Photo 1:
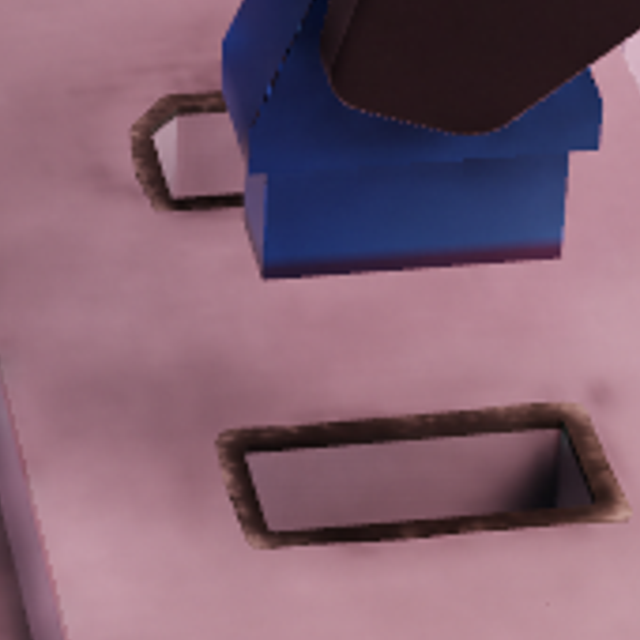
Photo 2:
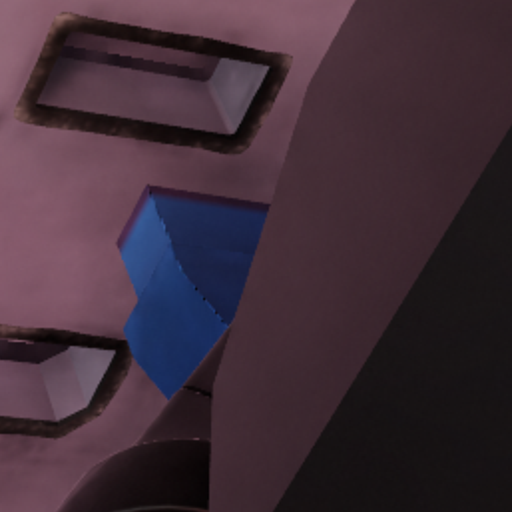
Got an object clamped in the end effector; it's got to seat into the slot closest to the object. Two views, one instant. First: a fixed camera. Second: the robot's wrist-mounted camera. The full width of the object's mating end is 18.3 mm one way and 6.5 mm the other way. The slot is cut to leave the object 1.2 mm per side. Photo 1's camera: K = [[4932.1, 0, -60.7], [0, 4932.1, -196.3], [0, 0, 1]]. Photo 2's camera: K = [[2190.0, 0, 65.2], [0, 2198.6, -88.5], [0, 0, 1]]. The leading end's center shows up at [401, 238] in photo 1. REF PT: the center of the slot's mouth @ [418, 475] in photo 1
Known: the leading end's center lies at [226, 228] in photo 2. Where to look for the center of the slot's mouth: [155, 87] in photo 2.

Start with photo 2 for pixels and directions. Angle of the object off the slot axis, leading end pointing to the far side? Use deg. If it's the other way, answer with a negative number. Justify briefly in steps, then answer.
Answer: If it were straight, the object would be seen about 47° from end-on
It's seen about 47° from end-on
Its tail end leans 47 - 47 = 0°
Answer: 0
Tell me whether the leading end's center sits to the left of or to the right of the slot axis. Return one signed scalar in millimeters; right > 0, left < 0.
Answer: 0.6
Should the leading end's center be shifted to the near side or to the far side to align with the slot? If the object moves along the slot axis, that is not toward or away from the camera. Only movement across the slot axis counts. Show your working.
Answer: Photo 2: leading end at [226, 228], slot at [155, 87]
Photo 1: leading end at [401, 238], slot at [418, 475]
Let g be the gap along the axis, d the offset away from photo 2's camera, and s the offset to the right in photo 2
s ≈ 0.6 mm
In photo 2 it looks 13.2 mm out along the axis: 0.68 g + 0.74 d = 13.2
In photo 1 it looks -2.0 mm across the axis (right is positive): -0.84 d - 0.54 s = -2.0
Solving: g = 17.2 mm, d = 2.0 mm
Answer: Near side
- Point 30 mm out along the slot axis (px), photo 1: [445, 71]
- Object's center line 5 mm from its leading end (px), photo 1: [405, 170]
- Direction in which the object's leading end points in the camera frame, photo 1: [0.00, 0.86, 0.50]
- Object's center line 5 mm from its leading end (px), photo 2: [245, 270]
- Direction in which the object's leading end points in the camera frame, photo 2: [-0.25, -0.56, 0.79]
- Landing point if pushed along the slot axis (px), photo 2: [168, 99]
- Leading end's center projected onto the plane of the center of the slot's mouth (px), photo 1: [386, 466]
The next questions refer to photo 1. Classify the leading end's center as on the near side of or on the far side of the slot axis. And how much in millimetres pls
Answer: Far side, 0.6 mm
